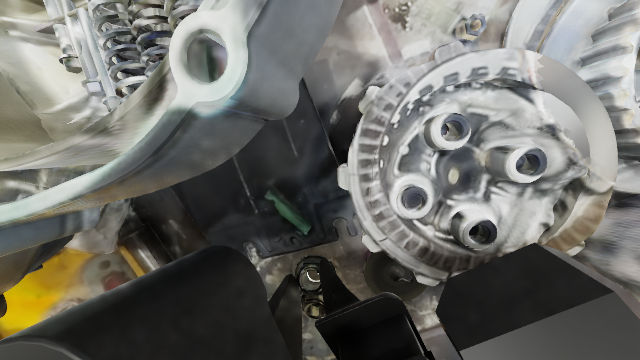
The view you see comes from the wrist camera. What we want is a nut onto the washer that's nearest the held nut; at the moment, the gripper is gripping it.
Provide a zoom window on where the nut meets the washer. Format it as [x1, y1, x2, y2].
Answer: [260, 230, 360, 330]
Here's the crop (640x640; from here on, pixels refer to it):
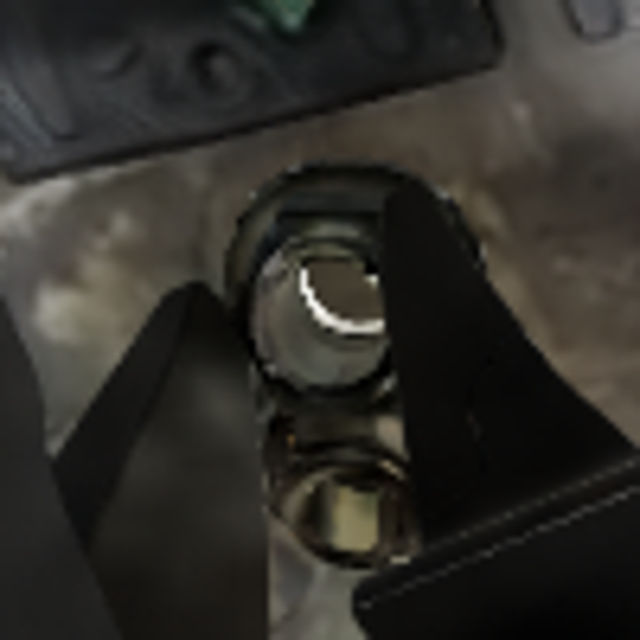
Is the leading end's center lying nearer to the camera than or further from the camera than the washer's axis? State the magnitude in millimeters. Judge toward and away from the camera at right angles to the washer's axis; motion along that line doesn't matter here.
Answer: 3 mm nearer
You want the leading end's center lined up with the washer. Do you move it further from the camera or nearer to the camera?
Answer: Further
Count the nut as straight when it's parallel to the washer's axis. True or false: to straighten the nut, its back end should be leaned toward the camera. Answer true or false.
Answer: false
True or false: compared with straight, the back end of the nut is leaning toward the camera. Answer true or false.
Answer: true
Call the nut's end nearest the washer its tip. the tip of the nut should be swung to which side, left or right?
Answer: left
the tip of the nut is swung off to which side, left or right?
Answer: right
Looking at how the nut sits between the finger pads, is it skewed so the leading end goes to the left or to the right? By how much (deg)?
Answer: 0°
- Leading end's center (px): (348, 292)
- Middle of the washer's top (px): (354, 288)
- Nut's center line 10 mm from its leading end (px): (329, 323)
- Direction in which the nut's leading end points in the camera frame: [0.16, 0.09, 0.98]
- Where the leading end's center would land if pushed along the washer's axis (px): (356, 259)
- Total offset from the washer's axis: 3 mm
